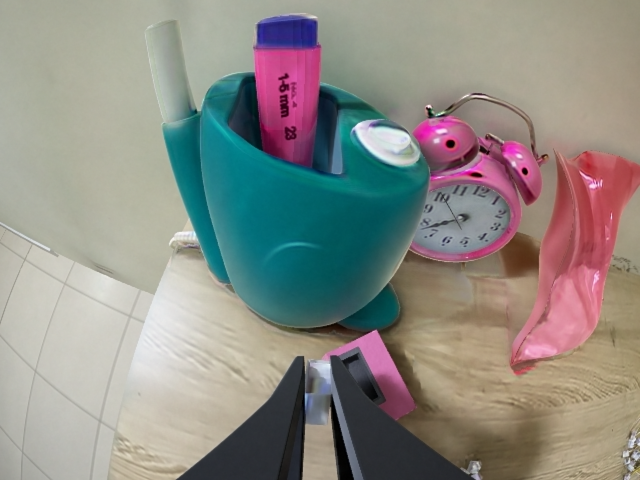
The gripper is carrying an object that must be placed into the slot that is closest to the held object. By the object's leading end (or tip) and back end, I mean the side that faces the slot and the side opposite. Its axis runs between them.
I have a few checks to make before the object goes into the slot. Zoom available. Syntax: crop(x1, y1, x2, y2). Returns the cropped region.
crop(200, 270, 410, 480)
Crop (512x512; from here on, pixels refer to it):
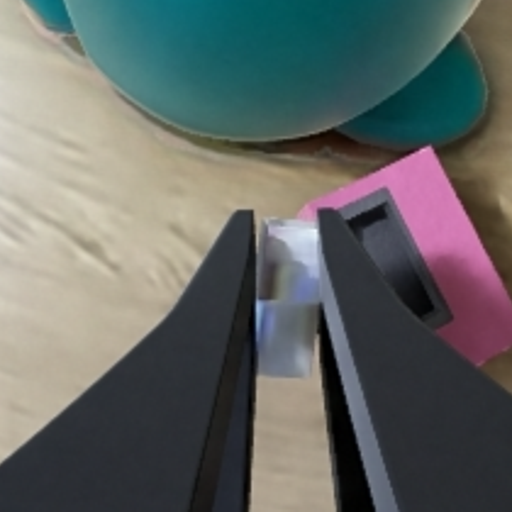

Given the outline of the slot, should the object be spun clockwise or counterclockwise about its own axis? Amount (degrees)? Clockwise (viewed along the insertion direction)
30° counterclockwise

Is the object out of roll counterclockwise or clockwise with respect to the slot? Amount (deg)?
30° clockwise

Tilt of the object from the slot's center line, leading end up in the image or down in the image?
Up

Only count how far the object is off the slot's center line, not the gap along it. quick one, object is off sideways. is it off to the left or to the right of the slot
to the left

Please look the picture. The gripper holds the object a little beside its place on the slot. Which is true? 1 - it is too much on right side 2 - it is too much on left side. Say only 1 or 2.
2

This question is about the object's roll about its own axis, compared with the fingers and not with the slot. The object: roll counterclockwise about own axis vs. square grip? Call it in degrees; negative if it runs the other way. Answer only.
-8

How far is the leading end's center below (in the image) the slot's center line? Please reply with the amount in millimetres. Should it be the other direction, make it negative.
4

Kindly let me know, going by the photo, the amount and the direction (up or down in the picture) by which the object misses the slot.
Down, 4 mm
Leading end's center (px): (282,292)
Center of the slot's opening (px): (392,267)
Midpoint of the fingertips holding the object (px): (285,235)
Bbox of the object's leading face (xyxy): [243, 216, 321, 362]
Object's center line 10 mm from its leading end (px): (292,312)
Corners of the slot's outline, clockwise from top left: (340,222), (387,200), (443,310), (396,335)
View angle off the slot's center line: 12°
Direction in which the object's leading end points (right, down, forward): [-0.16, 0.22, 0.96]
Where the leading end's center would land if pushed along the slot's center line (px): (274,290)
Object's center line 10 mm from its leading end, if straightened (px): (286,294)
